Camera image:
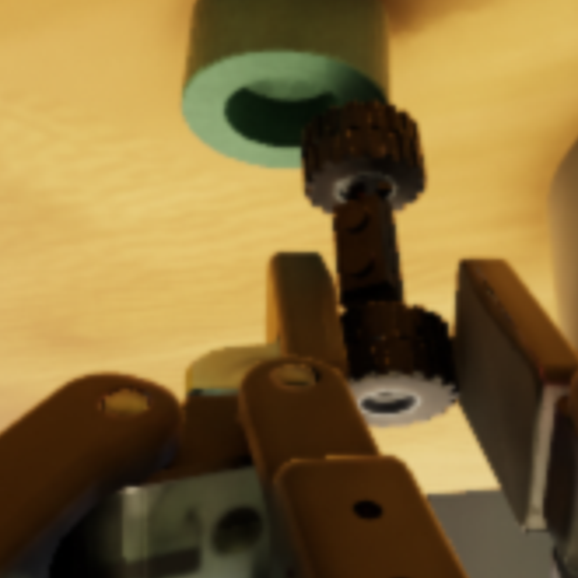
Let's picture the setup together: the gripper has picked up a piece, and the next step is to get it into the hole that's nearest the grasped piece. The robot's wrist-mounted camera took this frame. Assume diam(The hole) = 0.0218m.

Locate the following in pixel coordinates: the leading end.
[359, 134]

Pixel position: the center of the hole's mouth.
[284, 114]

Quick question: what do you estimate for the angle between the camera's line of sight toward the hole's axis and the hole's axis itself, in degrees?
55°

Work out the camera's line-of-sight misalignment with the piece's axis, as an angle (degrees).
54°

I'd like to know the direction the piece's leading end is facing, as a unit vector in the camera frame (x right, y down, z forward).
[-0.01, -0.77, 0.64]

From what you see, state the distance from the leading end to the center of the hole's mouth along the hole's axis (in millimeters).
4.4 mm

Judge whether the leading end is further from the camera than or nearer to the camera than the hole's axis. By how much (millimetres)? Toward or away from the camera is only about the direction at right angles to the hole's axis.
nearer, 1.1 mm

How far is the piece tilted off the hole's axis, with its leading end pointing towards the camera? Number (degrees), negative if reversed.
-2

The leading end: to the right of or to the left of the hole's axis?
right

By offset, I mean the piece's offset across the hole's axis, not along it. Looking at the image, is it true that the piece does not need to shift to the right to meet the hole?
Yes

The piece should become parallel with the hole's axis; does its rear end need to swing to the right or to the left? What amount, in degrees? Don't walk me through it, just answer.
left, 5°

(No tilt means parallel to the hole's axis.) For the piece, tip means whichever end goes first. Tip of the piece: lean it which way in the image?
Right
